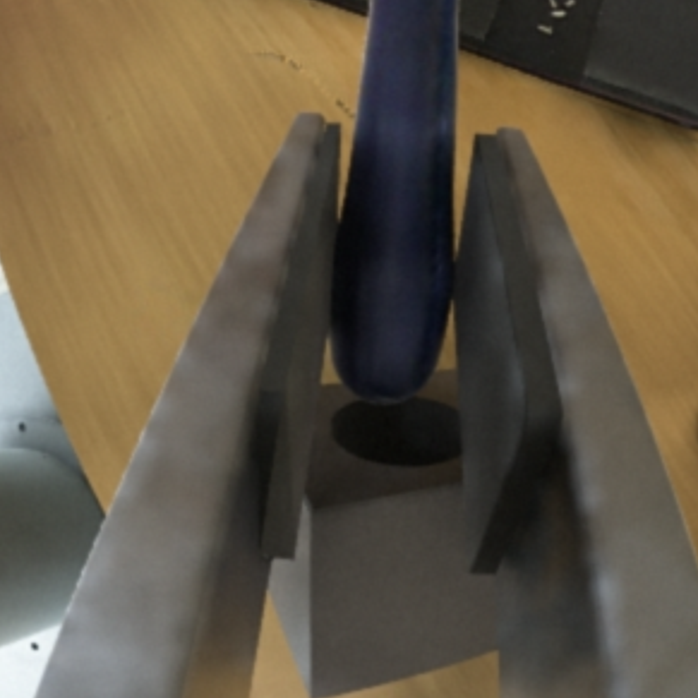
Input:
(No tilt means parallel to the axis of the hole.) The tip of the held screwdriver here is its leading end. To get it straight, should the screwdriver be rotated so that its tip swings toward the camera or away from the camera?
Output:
Toward the camera
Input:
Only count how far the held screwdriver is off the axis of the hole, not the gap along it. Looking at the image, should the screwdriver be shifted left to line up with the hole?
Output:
No
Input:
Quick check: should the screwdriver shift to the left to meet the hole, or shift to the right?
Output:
It should shift to the right.
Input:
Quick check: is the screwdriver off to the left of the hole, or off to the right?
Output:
It's off to the left.
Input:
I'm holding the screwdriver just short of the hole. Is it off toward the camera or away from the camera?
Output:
It's off away from the camera.
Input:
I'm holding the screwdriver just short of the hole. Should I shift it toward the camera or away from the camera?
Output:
I should shift it toward the camera.
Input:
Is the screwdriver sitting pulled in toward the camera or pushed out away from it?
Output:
Pushed out away from the camera, 6.5 mm.
